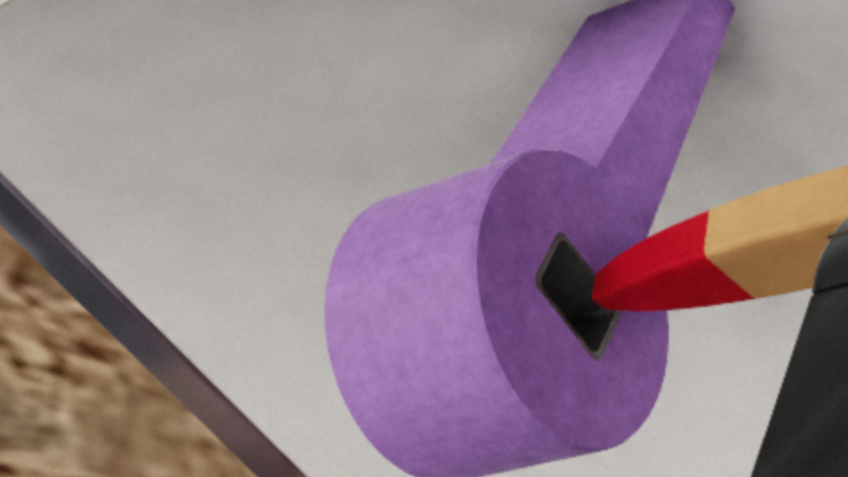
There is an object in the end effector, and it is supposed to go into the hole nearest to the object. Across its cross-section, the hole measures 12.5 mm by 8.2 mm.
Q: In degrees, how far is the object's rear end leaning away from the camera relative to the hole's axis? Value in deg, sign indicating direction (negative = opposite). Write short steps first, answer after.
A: Leading end at (600, 291)
20 mm back along its center line: (734, 254)
If it were straight, that would be at (734, 254)
The difference has a component of 0.1 px farther from the camera
At about 4.46 px/mm, that's 0.1 / 4.46 = 0.0 mm
Its rear end leans asin(0.0 / 20) = 0° that way
So: 0
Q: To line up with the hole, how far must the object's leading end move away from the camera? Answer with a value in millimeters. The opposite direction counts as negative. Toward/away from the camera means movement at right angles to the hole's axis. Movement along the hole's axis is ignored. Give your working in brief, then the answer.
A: Leading end at (600, 291), hole at (578, 296)
Gap along the axis ≈ 0.2 mm
Pushed straight in, it lands at (599, 291)
Its miss has a component of 20.7 px farther from the camera
Scale that way ≈ 4.89 px/mm
Offset = 20.7 / 4.89 = 4.2 mm
So: -4.2
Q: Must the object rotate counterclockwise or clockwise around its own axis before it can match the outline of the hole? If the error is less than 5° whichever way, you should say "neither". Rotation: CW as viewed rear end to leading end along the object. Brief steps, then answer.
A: Across its leading end, its midline runs from (597, 306) to (603, 275)
Matched to the hole, that would run from (594, 303) to (606, 278)
So it's rolled about 17° counterclockwise
So: clockwise
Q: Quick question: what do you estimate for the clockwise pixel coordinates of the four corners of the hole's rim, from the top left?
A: (562, 236), (616, 308), (595, 356), (538, 283)
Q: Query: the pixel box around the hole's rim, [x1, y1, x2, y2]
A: [538, 236, 616, 356]
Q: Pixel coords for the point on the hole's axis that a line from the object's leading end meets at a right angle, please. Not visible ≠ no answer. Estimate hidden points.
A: (580, 295)
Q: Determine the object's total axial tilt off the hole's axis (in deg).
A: 0°
